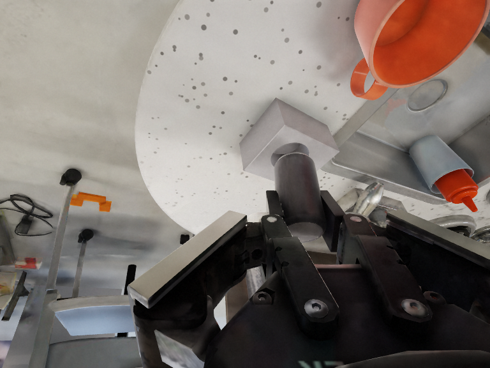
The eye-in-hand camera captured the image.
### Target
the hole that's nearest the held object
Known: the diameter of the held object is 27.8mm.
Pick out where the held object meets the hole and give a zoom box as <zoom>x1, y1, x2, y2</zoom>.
<zoom>210, 90, 380, 260</zoom>
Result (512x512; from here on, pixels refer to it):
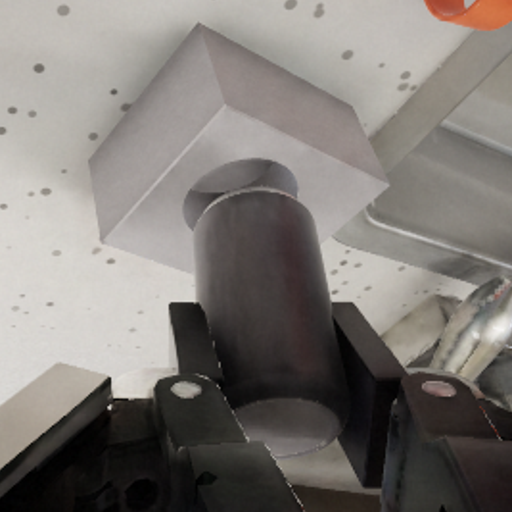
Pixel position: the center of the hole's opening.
[240, 202]
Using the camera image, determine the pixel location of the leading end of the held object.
[251, 224]
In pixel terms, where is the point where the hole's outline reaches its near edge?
[227, 162]
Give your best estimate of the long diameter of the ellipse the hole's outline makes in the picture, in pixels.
119 px
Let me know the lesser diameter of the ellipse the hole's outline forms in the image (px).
77 px
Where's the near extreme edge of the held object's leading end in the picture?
[240, 185]
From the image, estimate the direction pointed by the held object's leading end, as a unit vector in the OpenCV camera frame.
[0.03, -0.75, 0.66]
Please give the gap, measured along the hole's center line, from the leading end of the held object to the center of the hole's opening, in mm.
20.8 mm
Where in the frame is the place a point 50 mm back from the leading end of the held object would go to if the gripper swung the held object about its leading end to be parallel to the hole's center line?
[312, 416]
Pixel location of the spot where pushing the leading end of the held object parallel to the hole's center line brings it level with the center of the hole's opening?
[232, 162]
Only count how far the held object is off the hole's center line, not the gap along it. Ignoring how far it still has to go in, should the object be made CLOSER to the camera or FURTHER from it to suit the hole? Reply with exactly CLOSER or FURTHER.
FURTHER
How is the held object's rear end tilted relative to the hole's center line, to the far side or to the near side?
near side
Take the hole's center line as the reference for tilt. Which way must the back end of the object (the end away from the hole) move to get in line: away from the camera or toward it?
Away from the camera
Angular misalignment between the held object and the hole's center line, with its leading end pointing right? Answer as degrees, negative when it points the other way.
7
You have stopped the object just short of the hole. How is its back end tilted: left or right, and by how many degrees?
Left, 7°
